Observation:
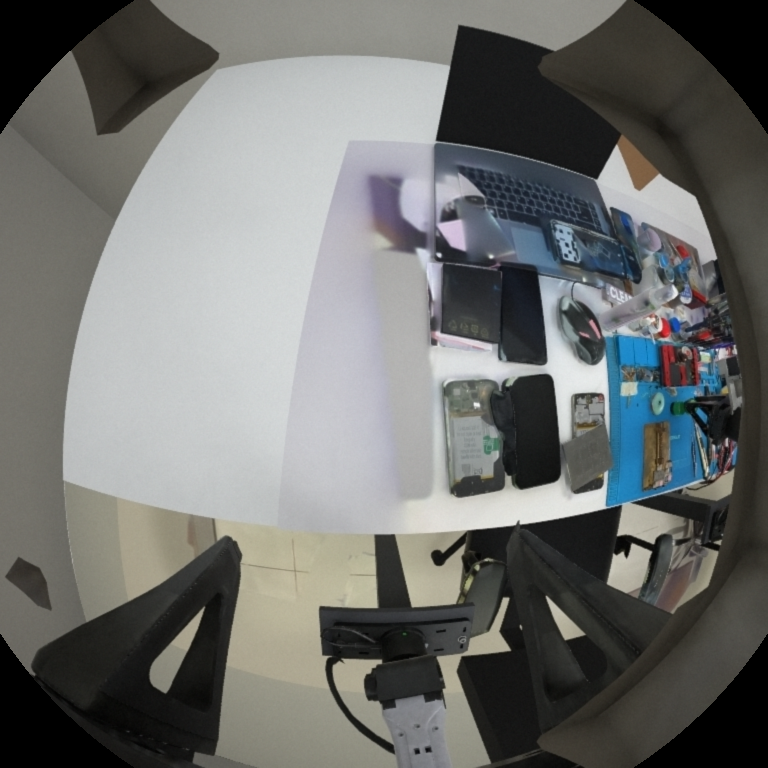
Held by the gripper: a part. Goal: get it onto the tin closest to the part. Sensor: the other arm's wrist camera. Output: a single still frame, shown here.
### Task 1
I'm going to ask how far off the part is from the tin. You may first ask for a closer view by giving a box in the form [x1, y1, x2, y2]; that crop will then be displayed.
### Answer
[630, 350, 730, 450]
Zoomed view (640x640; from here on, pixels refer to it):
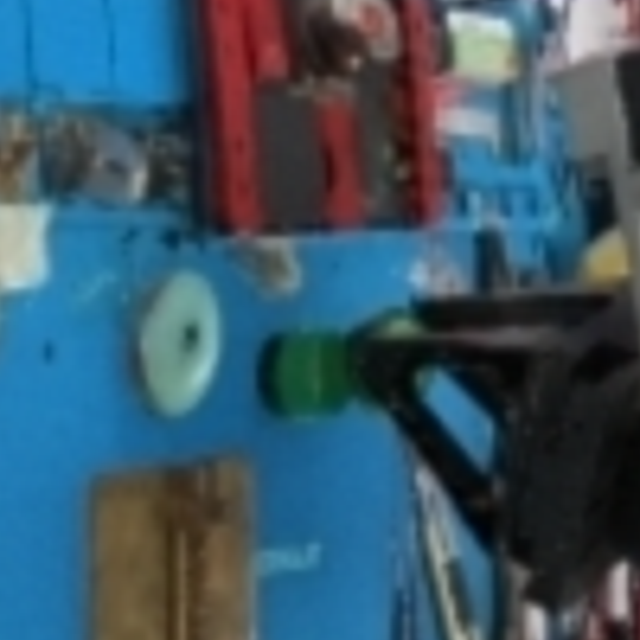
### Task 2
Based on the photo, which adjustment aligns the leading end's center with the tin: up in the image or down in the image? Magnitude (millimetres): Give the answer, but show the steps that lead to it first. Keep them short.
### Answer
Leading end at [371, 370], tin at [333, 371]
Gap along the axis ≈ 9.6 mm
Pushed straight on, it lands at [348, 372]
Its miss has a component of 2.0 px down in the image
Scale that way ≈ 3.37 px/mm
Offset = 2.0 / 3.37 = 0.6 mm
Answer: Up, 0.6 mm
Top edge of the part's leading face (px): [360, 323]
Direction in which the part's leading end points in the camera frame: [0.04, 0.38, 0.92]
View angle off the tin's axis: 56 deg
